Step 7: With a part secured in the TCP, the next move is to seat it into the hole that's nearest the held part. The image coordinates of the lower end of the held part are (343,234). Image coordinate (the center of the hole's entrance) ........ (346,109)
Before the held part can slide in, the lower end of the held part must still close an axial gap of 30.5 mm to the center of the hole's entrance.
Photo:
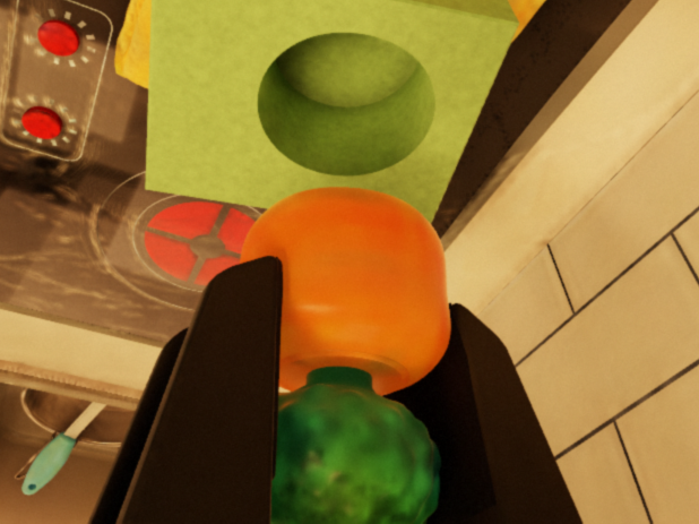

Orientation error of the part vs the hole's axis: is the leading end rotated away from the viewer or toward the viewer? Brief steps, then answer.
Leading end at (343,234)
30 mm back along its center line: (338,410)
If it were straight, that would be at (341,394)
The difference has a component of 19.7 px away from the viewer
At about 3.49 px/mm, that's 19.7 / 3.49 = 5.6 mm
Its rear end leans asin(5.6 / 30) = 11° that way, so its leading end points toward the viewer
Answer: Toward
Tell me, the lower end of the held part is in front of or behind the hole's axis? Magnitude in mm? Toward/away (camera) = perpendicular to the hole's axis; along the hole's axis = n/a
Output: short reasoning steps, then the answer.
Leading end at (343,234), hole at (346,109)
Gap along the axis ≈ 30.5 mm
Pushed straight in, it lands at (345,133)
Its miss has a component of 24.0 px away from the viewer
Scale that way ≈ 3.46 px/mm
Offset = 24.0 / 3.46 = 6.9 mm
Answer: Behind, 6.9 mm
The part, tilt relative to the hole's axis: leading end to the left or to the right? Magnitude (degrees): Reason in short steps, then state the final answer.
Leading end at (343,234)
30 mm back along its center line: (338,410)
If it were straight, that would be at (341,394)
The difference has a component of 2.9 px to the left
At about 6.74 px/mm, that's 2.9 / 6.74 = 0.4 mm
Its rear end leans asin(0.4 / 30) = 1° that way, so its leading end points to the right
Answer: Right, 1 degree
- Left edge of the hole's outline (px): (257,108)
